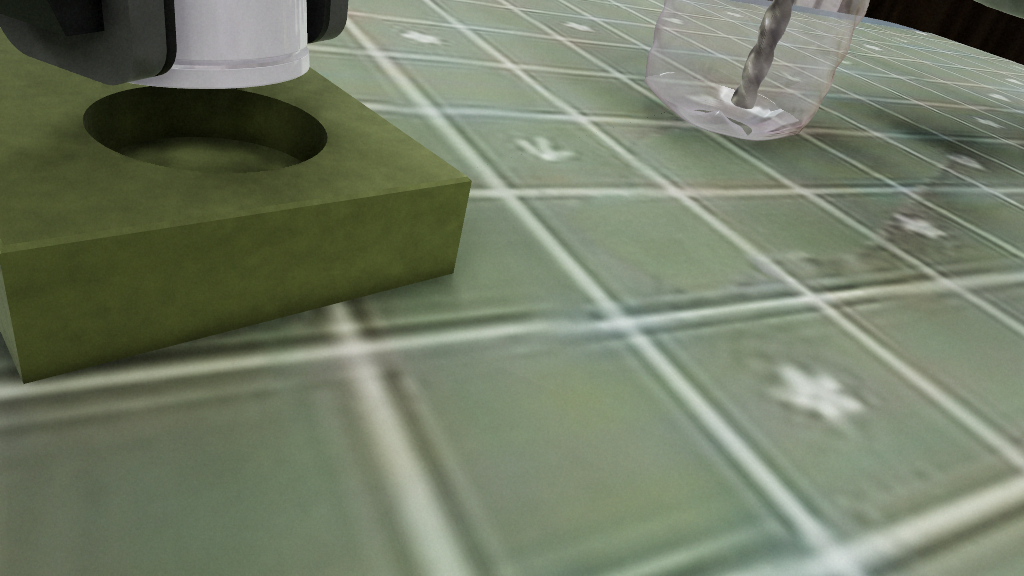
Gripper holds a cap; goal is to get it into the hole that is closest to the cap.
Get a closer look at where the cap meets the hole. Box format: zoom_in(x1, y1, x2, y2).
zoom_in(0, 0, 500, 500)
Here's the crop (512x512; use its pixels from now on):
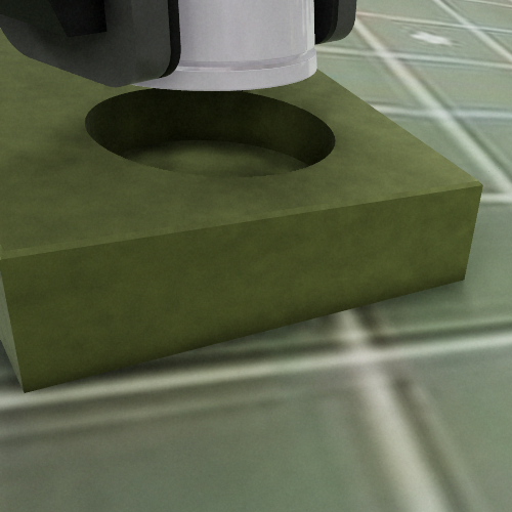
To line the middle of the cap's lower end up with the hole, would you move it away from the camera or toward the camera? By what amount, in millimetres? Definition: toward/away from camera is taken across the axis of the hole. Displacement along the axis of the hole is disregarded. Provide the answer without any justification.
Away, 1 mm
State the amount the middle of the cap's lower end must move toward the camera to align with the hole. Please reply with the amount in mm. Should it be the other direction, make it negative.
-1
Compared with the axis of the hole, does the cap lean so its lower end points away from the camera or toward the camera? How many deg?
Toward, 5°
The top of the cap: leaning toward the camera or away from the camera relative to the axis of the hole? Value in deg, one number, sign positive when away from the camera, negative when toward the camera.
5
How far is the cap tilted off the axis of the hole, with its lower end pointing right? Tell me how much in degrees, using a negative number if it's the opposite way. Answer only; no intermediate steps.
5
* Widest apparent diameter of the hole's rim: 251 px
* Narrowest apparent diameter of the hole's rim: 88 px
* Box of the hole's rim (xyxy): [84, 86, 335, 177]
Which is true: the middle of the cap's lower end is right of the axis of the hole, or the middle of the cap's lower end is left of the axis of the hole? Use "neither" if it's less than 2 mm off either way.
neither
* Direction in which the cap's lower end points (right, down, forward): [-0.10, 0.87, 0.48]
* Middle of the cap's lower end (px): (205, 64)
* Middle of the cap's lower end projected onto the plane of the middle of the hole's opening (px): (206, 127)
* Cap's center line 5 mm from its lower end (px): (201, 28)
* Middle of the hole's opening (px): (217, 127)
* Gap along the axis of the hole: 10 mm
